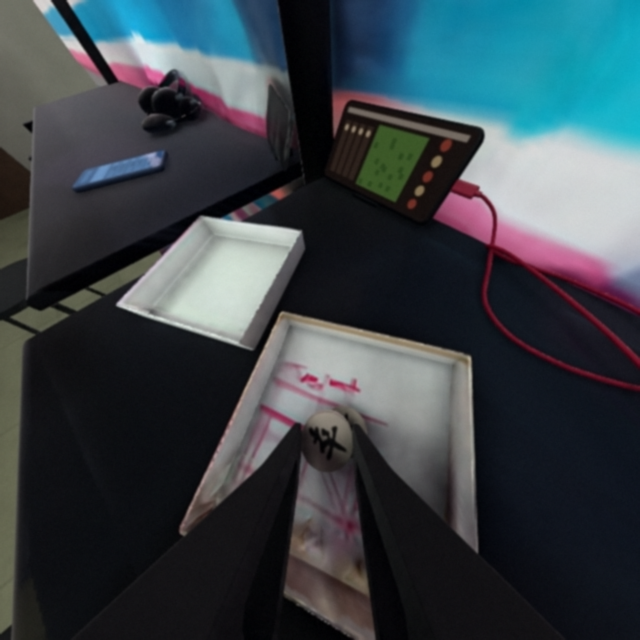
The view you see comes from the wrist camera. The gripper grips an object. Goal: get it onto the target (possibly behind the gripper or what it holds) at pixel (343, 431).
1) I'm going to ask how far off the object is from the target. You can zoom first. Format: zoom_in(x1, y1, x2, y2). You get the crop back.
zoom_in(260, 380, 400, 520)
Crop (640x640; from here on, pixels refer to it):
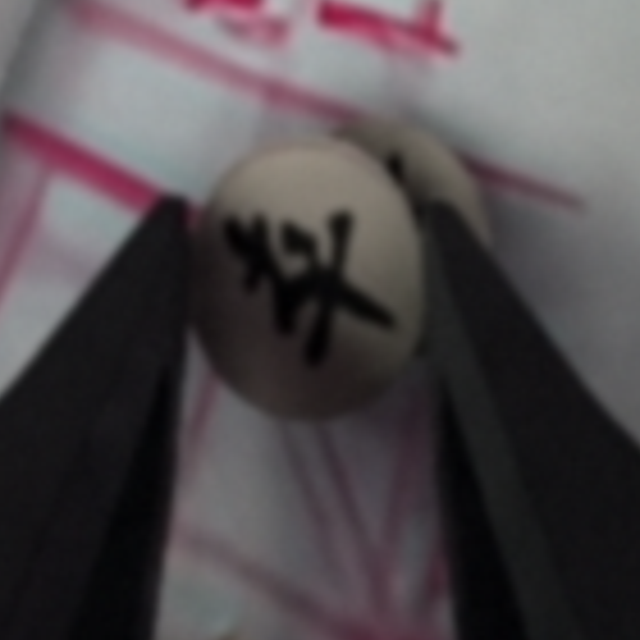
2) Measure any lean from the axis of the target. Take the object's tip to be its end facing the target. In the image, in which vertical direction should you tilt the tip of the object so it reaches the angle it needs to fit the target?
Down
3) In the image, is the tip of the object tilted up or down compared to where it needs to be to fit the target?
up
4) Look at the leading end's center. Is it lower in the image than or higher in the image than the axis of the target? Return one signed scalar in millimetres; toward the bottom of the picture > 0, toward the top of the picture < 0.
2.2
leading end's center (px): (306, 255)
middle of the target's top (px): (380, 233)
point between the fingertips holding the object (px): (305, 244)
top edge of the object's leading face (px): (304, 133)
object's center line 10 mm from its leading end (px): (305, 279)
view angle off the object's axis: 13 deg
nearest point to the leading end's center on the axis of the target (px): (380, 233)
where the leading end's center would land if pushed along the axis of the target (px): (309, 254)
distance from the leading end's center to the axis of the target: 9.1 mm
